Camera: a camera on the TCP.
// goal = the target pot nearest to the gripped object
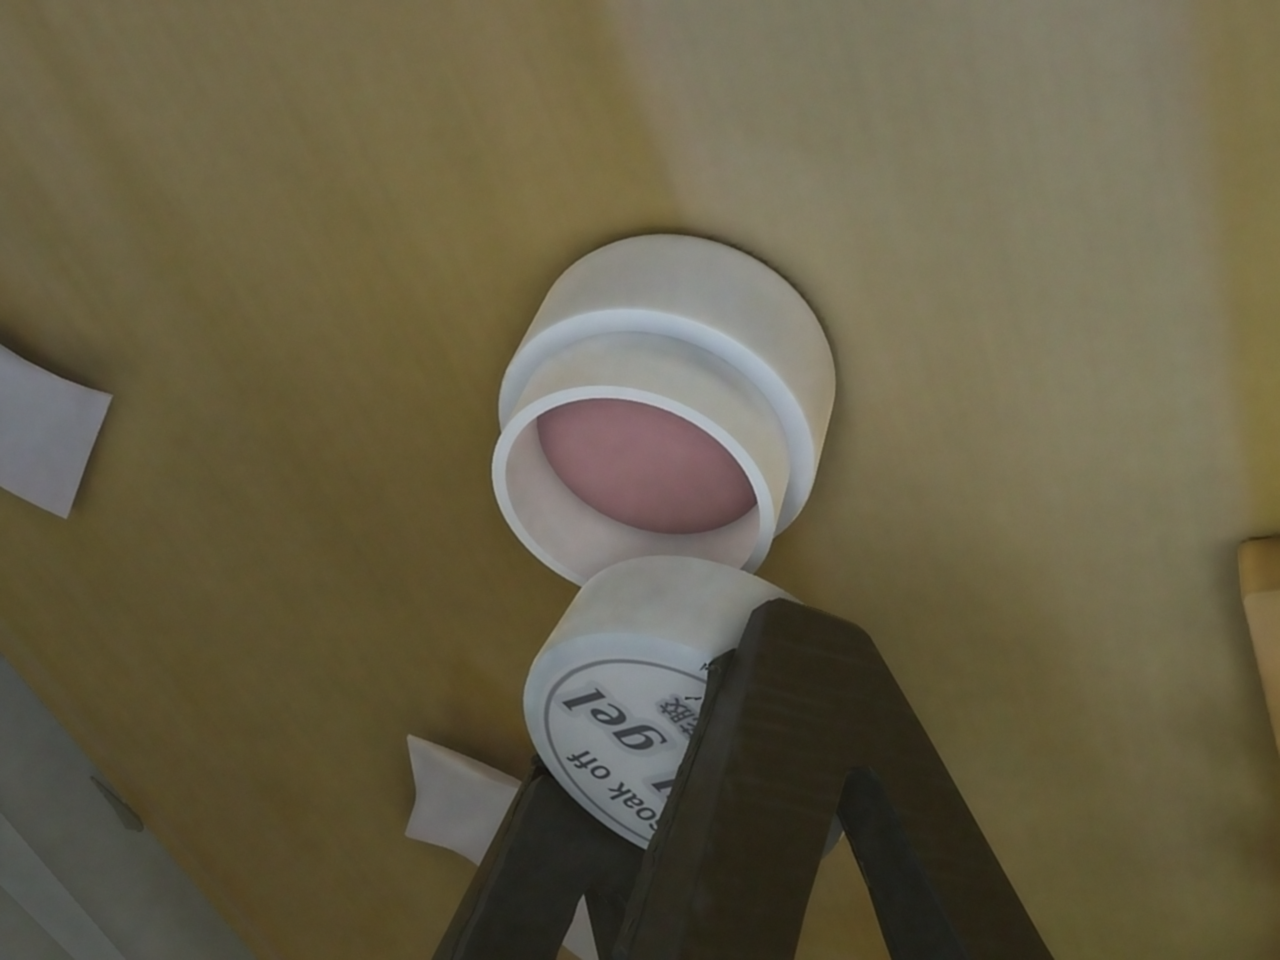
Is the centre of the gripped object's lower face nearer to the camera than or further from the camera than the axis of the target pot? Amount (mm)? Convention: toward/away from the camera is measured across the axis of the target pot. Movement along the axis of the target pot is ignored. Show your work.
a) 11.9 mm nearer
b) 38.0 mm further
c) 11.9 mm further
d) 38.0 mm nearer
Leading end at [719, 683], target pot at [630, 502]
Gap along the axis ≈ 8.3 mm
Pushed straight on, it lands at [736, 623]
Its miss has a component of 81.0 px further from the camera
Scale that way ≈ 6.78 px/mm
Offset = 81.0 / 6.78 = 11.9 mm
Answer: c
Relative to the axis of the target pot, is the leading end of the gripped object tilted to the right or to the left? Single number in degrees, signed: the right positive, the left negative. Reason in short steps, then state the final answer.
Leading end at [719, 683]
10 mm back along its center line: [681, 756]
If it were straight, that would be at [697, 761]
The difference has a component of 16.7 px to the left
At about 10.55 px/mm, that's 16.7 / 10.55 = 1.6 mm
Its rear end leans asin(1.6 / 10) = 9° that way, so its leading end points to the right
Answer: 9
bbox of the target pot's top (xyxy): [492, 387, 773, 606]
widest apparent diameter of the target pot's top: 292 px
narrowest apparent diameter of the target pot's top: 207 px
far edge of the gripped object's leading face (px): [684, 773]
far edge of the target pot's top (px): [604, 596]
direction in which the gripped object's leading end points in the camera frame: [0.40, -0.60, 0.69]
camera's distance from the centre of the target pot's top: 13.9 cm
